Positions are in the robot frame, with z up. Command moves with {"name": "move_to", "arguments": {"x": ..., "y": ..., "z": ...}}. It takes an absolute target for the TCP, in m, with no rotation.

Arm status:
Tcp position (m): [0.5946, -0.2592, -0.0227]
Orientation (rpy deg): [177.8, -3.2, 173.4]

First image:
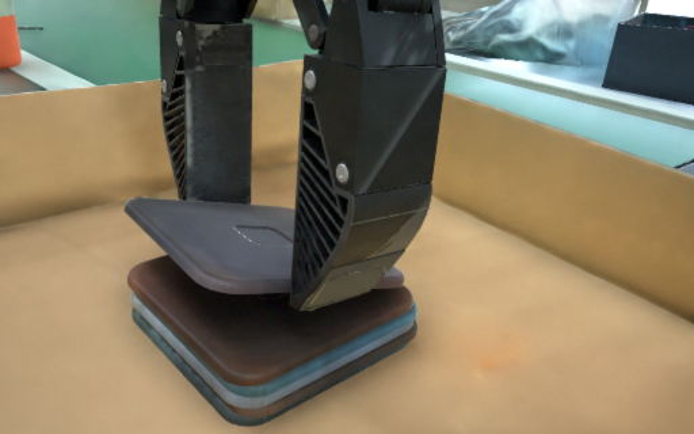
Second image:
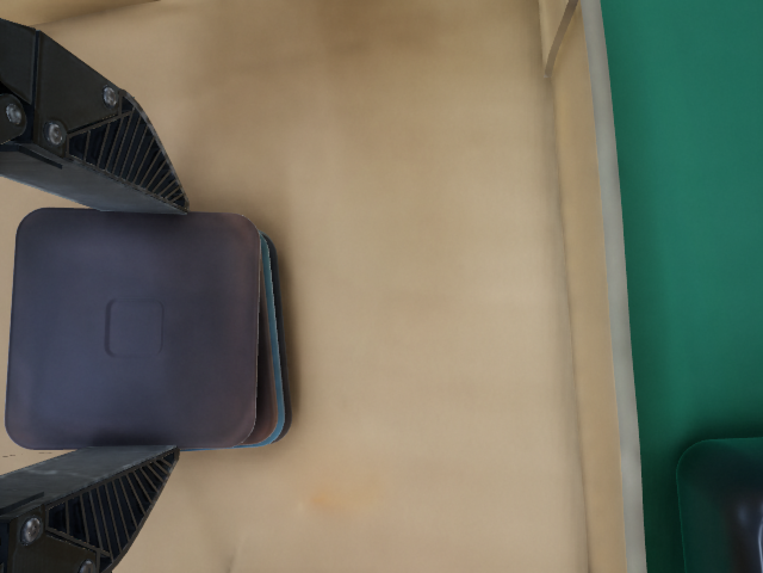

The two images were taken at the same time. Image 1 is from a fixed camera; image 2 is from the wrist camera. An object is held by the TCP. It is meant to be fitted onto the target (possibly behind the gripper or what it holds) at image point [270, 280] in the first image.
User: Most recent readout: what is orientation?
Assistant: [177.8, -3.2, 173.4]
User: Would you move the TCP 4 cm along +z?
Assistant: {"name": "move_to", "arguments": {"x": 0.5946, "y": -0.2592, "z": 0.0173}}
